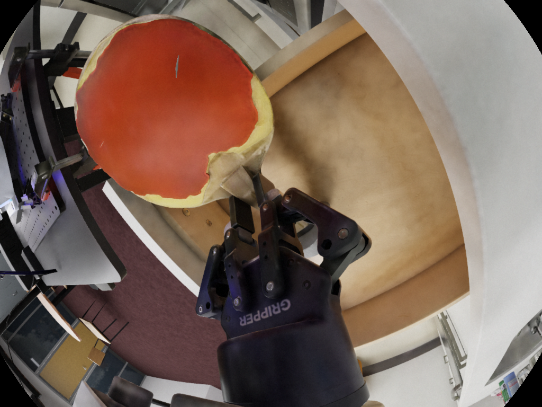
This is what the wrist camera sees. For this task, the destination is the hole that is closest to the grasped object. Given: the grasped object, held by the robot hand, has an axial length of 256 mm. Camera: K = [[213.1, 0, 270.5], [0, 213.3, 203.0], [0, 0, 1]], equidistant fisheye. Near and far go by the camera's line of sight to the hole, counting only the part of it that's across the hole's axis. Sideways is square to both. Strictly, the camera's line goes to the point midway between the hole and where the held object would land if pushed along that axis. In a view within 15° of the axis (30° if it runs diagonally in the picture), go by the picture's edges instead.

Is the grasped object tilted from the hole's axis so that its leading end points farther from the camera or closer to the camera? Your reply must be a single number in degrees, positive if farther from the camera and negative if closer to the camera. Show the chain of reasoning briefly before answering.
If it were straight, the grasped object would be seen about 44° from end-on
It's seen about 44° from end-on
Its back end leans 44 - 44 = 0°
Answer: 0
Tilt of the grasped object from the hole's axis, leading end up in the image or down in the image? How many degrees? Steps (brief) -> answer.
Leading end at (299, 222)
50 mm back along its center line: (271, 201)
If it were straight, that would be at (271, 201)
The difference has a component of 0.5 px up in the image
At about 1.02 px/mm, that's 0.5 / 1.02 = 0.5 mm
Its back end leans asin(0.5 / 50) = 1° that way, so its leading end points down in the image
Answer: Down, 1°
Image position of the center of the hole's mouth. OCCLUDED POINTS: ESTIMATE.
(300, 225)
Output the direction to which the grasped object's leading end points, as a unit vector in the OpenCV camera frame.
[0.65, 0.48, 0.60]
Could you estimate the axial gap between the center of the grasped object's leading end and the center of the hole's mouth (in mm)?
1.7 mm
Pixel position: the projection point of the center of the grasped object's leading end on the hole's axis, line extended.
(299, 224)
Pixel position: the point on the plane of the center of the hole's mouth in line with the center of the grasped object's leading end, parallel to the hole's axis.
(300, 223)
